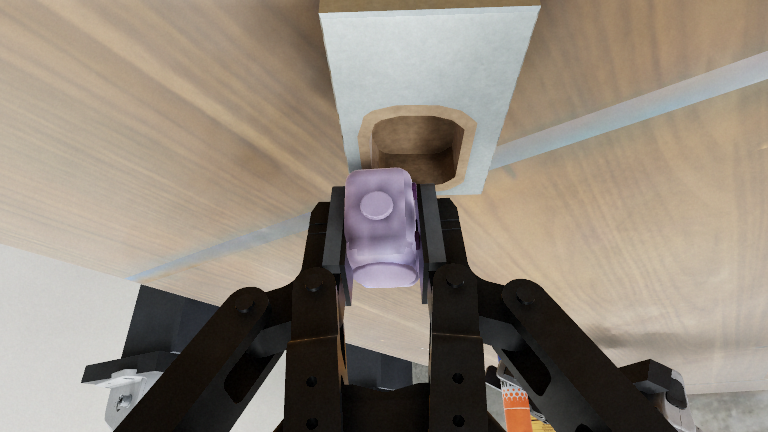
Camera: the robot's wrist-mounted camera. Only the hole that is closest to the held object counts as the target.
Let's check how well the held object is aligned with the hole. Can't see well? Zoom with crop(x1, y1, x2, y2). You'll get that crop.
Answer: crop(260, 40, 520, 300)
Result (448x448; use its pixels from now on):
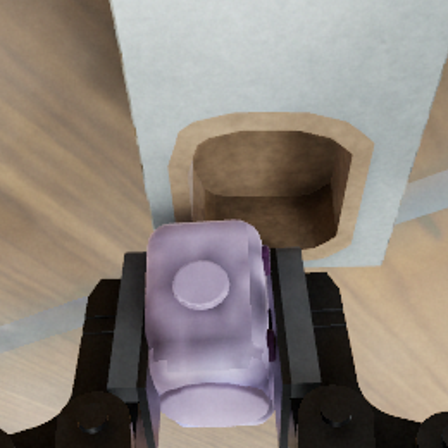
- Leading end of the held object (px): [211, 257]
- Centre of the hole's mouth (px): [267, 197]
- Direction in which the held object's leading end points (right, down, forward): [-0.01, -0.87, 0.50]
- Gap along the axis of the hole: 4 mm
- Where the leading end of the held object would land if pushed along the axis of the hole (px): [211, 241]
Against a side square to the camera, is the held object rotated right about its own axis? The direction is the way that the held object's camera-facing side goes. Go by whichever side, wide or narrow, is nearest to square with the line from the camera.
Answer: No
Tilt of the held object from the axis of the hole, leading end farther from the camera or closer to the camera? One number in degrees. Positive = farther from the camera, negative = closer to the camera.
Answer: 1.6
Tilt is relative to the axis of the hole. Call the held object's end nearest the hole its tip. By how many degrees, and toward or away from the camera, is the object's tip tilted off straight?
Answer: 1.6 degrees, away from the camera.
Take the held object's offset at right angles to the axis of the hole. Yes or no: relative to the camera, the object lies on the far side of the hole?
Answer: Yes
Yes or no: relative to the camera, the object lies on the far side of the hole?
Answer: Yes
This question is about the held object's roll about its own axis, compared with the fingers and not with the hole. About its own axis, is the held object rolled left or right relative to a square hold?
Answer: Left
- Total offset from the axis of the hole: 19 mm
